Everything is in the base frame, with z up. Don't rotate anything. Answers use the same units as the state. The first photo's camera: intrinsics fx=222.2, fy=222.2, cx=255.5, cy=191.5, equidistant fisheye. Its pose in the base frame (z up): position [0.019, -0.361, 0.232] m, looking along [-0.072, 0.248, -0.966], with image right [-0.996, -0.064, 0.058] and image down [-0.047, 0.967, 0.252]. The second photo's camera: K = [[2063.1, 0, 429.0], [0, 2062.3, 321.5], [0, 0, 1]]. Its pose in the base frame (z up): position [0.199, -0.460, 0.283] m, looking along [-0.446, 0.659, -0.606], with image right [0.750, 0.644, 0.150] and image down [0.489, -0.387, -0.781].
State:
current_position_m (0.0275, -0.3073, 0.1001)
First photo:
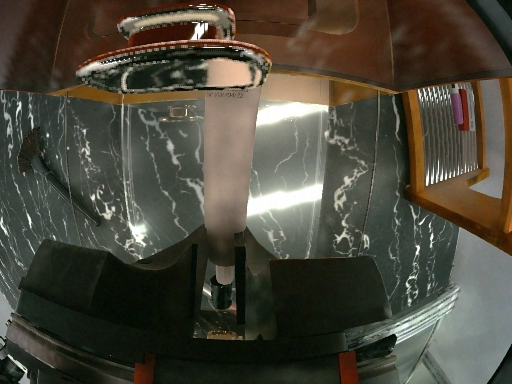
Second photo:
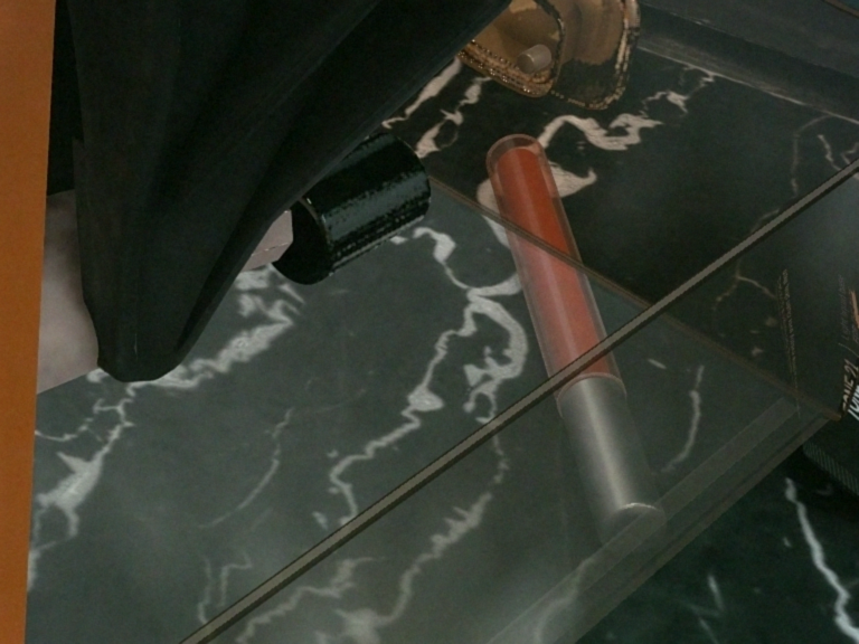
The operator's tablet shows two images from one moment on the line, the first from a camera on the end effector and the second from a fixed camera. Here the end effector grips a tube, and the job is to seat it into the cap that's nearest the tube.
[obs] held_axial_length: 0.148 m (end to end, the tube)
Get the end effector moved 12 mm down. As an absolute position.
(0.0275, -0.3073, 0.0881)
